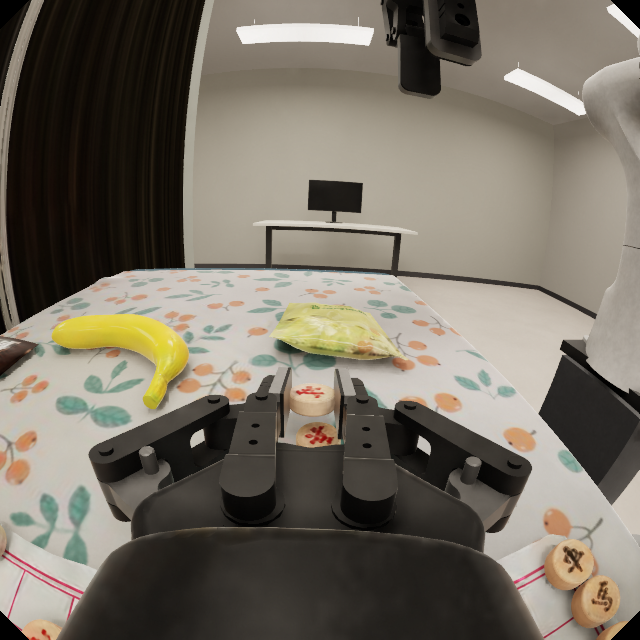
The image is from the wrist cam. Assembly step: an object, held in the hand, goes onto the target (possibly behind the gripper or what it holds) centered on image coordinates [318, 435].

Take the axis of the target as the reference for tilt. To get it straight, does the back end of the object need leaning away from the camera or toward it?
Toward the camera
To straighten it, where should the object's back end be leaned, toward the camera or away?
It should be leaned toward the camera.
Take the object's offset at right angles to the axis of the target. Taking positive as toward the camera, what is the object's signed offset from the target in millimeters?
-4.9 mm
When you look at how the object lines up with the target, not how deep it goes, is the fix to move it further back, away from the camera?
No
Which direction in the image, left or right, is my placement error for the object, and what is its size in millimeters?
Left, 4.2 mm
